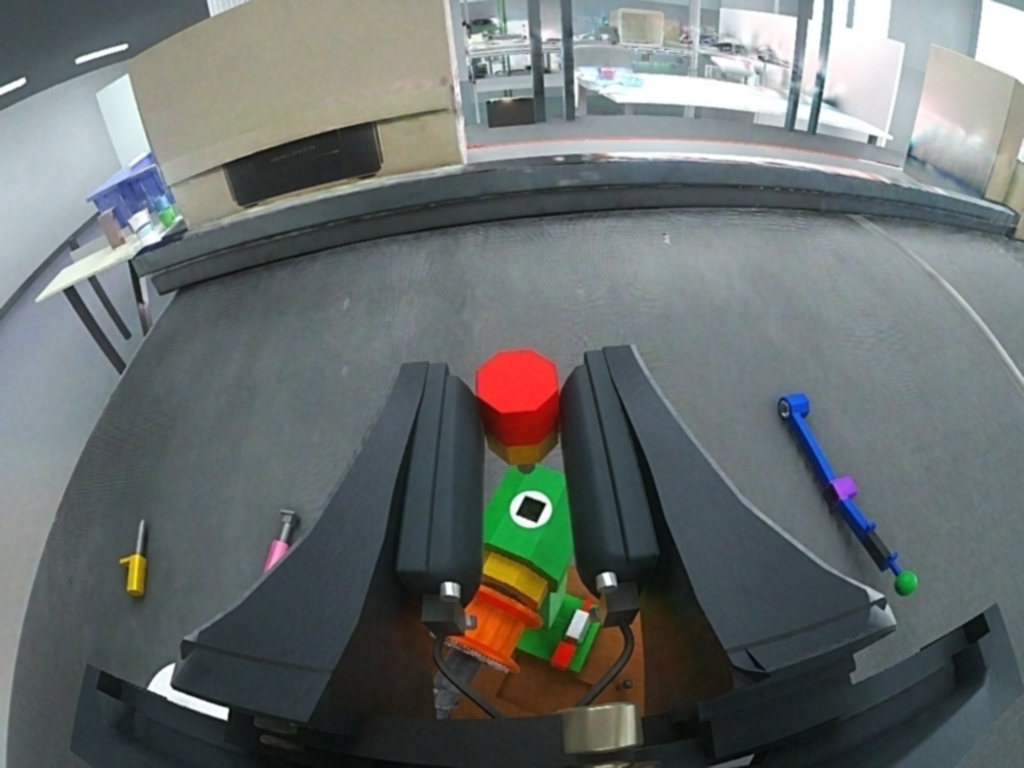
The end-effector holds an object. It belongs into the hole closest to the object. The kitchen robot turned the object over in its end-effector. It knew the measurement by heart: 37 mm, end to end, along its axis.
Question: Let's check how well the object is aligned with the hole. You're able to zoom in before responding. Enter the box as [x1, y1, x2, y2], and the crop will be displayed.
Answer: [450, 360, 620, 530]
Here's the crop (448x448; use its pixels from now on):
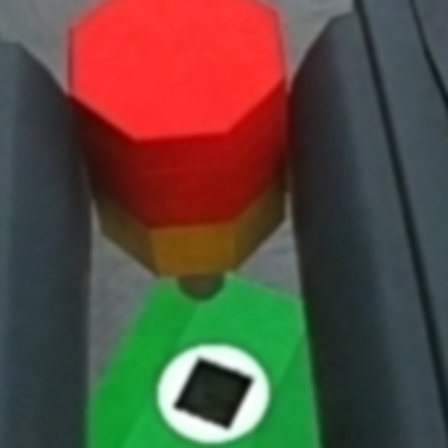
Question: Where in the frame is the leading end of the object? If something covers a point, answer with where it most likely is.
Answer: (202, 287)
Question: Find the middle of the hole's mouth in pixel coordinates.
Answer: (213, 392)
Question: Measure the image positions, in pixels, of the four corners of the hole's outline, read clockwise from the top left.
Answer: (200, 360), (250, 379), (227, 425), (175, 405)
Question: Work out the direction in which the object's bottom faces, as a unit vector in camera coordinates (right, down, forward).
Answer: [0.08, 0.63, 0.77]
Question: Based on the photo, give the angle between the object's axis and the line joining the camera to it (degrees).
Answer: 28°
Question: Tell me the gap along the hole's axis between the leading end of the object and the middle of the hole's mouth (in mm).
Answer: 25 mm
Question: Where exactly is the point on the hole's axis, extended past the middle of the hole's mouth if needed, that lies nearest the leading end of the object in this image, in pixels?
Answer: (204, 280)
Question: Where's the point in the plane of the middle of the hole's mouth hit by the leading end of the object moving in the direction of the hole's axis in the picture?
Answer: (211, 398)
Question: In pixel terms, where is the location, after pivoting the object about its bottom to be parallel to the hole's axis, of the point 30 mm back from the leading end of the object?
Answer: (185, 87)
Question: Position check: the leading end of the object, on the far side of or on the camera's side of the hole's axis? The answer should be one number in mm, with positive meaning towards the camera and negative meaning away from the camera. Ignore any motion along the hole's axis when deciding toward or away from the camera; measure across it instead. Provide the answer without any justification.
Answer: 1
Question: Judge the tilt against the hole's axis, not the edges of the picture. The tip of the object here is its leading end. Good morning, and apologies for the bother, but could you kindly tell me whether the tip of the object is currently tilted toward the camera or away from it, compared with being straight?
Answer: Away
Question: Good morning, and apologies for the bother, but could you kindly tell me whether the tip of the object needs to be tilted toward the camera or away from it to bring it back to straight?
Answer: Toward
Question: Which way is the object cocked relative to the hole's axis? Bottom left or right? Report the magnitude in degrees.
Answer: right, 1°
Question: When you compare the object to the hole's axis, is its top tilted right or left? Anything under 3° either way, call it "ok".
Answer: ok
